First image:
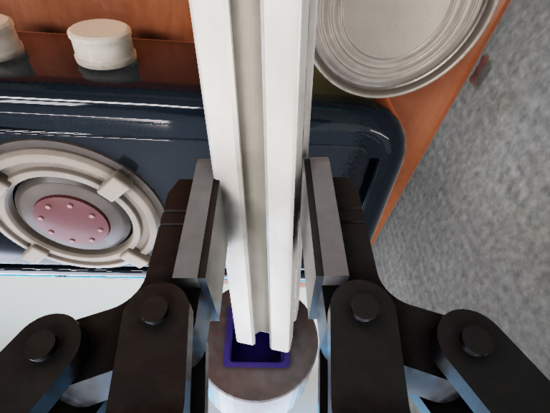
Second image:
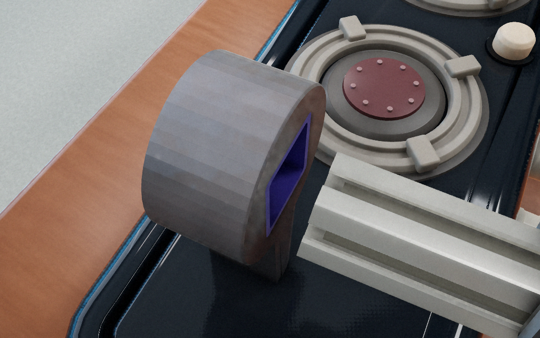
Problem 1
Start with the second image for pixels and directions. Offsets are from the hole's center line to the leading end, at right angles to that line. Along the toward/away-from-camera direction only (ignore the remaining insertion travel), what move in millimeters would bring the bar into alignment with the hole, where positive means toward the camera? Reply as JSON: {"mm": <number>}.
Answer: {"mm": -2}
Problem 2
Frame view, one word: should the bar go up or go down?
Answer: up
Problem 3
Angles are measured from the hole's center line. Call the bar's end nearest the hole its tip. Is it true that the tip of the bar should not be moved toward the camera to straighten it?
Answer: Yes
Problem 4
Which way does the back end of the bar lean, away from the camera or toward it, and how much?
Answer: Away from the camera, 7 degrees.
